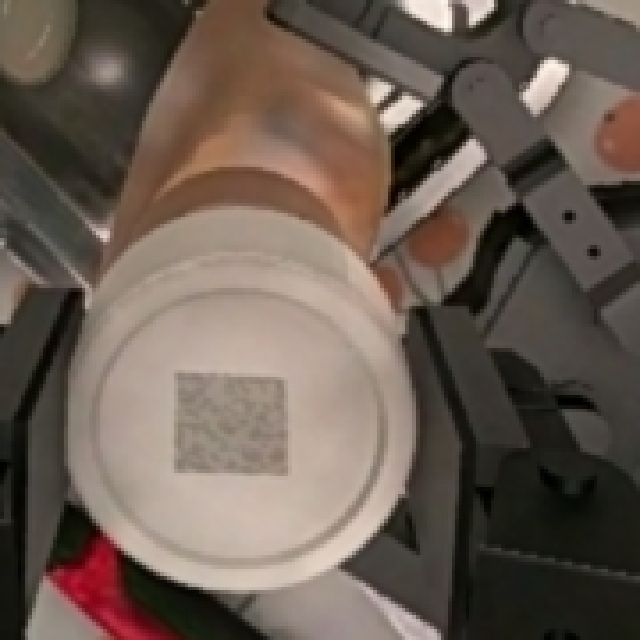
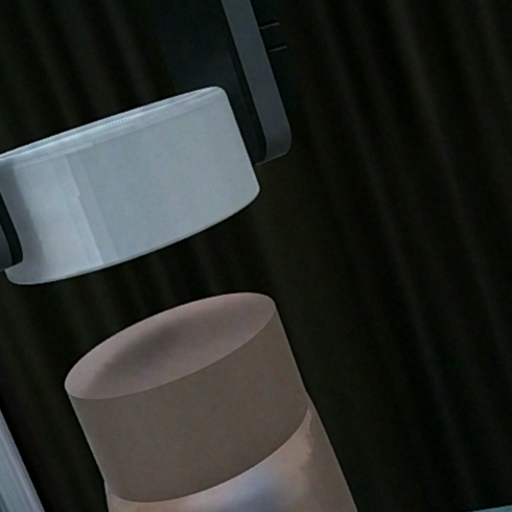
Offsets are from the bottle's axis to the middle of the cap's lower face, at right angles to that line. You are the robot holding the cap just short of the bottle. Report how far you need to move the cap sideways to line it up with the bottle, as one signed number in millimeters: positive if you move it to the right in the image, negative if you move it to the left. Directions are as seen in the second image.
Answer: -1.2 mm
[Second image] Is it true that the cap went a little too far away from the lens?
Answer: No
